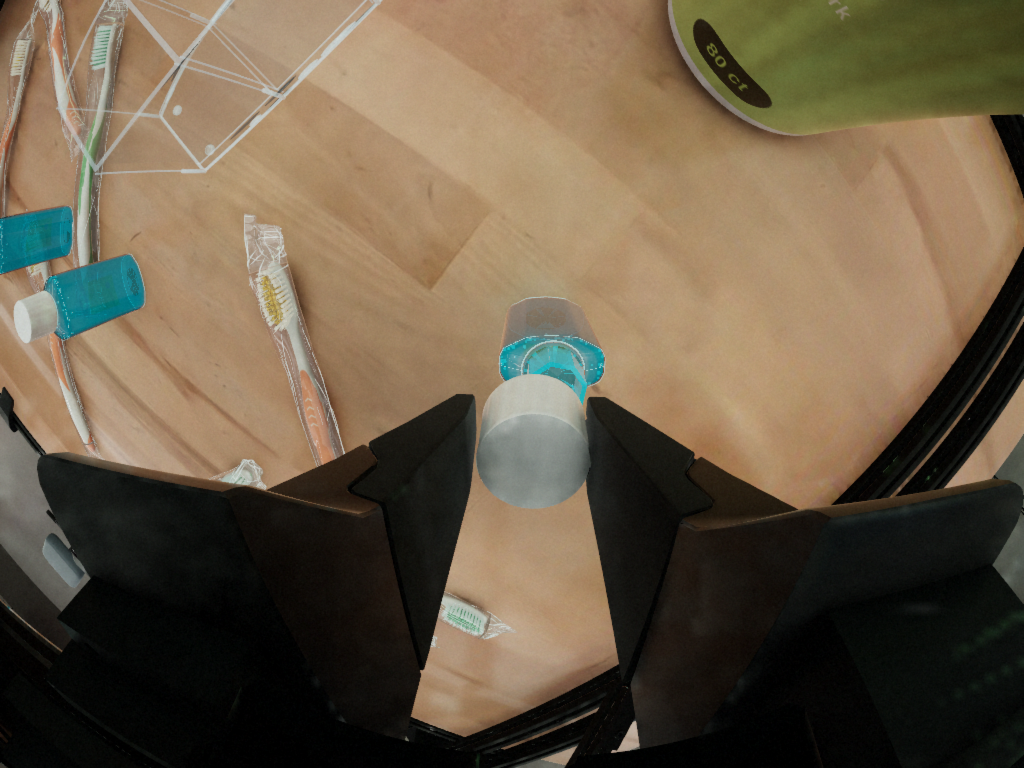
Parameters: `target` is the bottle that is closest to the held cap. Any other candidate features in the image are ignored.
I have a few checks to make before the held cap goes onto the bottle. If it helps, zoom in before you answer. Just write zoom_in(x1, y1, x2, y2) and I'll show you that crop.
zoom_in(460, 340, 670, 550)
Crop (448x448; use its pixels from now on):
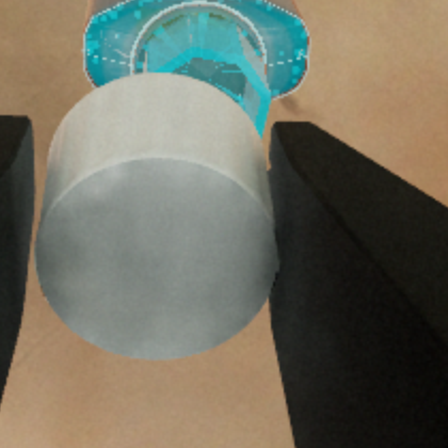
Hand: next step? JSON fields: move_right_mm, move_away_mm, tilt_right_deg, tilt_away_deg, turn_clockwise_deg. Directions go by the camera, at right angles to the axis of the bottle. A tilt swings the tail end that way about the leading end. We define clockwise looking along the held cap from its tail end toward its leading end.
{"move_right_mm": 6.3, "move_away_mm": 5.0, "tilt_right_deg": 0, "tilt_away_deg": 0, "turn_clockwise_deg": 0}
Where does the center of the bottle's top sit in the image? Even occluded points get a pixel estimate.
x=205, y=108
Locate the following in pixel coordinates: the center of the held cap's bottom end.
x=156, y=172
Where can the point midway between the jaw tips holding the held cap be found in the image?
x=158, y=178
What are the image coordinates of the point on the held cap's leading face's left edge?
x=48, y=180
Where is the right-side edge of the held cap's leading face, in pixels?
x=265, y=164
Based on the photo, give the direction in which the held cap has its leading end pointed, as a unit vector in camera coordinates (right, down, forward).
[0.04, -0.38, 0.92]
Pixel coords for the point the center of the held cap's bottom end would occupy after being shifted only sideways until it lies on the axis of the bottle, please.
x=218, y=209
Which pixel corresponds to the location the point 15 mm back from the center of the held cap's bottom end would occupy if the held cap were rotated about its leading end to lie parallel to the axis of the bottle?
x=157, y=247
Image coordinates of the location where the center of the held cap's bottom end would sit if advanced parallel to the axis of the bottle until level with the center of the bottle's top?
x=155, y=78
